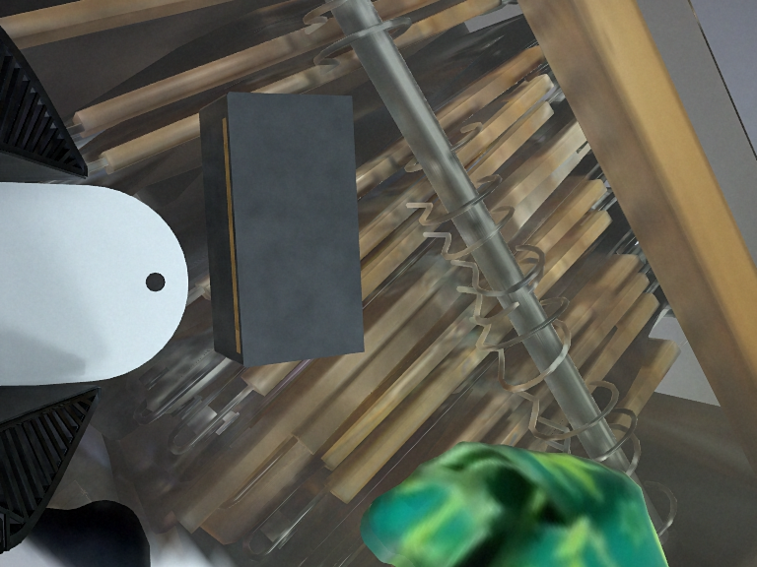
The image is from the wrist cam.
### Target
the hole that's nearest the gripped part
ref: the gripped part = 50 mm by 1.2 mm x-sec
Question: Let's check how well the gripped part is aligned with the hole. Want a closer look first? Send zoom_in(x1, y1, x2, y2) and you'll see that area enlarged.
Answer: zoom_in(0, 40, 440, 480)
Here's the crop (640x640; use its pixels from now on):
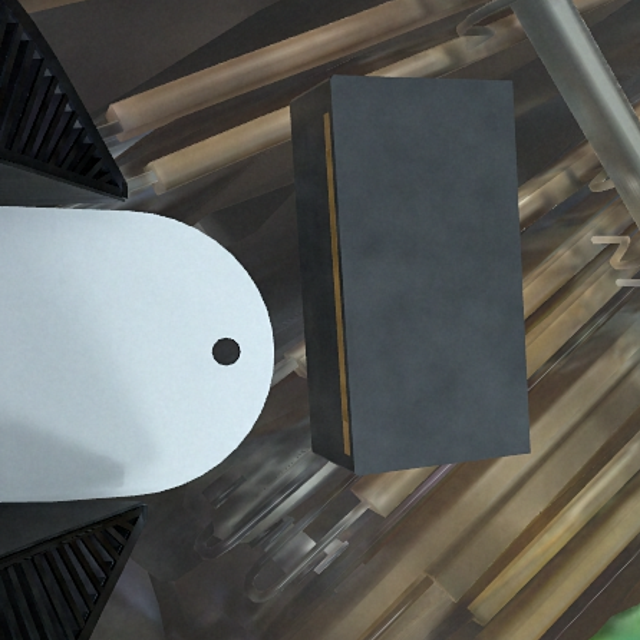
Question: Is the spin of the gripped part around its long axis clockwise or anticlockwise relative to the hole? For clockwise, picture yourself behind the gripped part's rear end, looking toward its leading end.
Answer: anticlockwise
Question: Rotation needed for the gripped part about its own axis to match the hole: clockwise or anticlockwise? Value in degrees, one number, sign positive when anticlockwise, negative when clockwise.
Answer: -4
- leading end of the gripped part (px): [273, 350]
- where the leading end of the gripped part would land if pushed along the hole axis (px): [337, 345]
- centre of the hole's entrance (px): [337, 286]
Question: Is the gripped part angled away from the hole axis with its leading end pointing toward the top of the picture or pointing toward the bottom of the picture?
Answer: down
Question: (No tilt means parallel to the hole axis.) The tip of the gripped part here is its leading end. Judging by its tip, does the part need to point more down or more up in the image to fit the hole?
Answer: up
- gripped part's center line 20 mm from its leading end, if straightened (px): [161, 359]
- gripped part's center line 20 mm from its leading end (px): [161, 352]
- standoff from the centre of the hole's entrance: 12.3 mm
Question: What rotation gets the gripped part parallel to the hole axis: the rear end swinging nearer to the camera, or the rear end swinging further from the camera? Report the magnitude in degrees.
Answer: 1° further
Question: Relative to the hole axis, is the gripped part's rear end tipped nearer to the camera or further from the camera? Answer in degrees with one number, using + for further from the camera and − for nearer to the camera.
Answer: -1
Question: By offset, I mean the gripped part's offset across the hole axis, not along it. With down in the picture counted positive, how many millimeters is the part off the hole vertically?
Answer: 11.3 mm
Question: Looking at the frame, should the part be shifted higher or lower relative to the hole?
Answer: Higher
